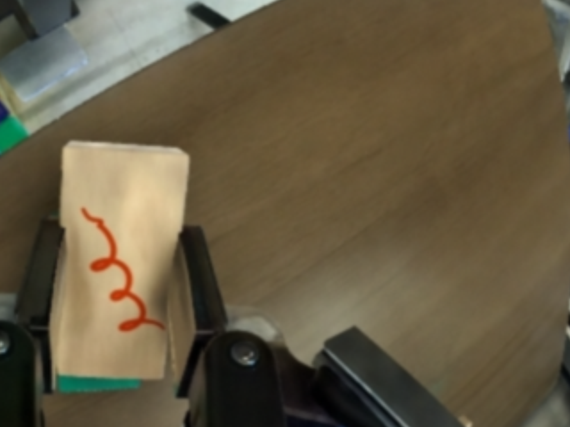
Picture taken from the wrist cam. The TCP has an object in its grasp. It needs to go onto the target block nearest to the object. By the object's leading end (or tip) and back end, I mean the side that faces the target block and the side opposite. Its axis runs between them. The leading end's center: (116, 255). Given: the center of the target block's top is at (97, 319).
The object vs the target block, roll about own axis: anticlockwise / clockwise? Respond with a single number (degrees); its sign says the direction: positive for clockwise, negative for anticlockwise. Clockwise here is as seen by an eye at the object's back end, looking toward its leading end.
4

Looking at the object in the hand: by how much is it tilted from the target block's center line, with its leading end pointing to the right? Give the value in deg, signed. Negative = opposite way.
5

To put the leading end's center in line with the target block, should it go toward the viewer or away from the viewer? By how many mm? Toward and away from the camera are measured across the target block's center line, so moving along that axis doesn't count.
27.1 mm away

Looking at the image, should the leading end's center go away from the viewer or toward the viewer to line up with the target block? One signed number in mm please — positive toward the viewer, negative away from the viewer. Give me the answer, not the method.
-27.1

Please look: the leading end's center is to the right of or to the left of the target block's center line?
right

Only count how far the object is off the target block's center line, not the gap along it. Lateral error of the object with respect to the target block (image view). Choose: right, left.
Right

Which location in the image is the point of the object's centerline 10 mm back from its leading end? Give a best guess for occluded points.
(117, 269)

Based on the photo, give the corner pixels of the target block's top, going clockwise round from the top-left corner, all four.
(45, 234), (143, 230), (141, 388), (58, 393)

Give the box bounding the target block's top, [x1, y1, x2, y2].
[45, 230, 143, 393]

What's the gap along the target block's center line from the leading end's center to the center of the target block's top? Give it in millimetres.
16.5 mm

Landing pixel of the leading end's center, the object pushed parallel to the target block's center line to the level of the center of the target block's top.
(110, 237)

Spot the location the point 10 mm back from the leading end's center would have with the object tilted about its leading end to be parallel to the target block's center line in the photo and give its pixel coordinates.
(120, 268)
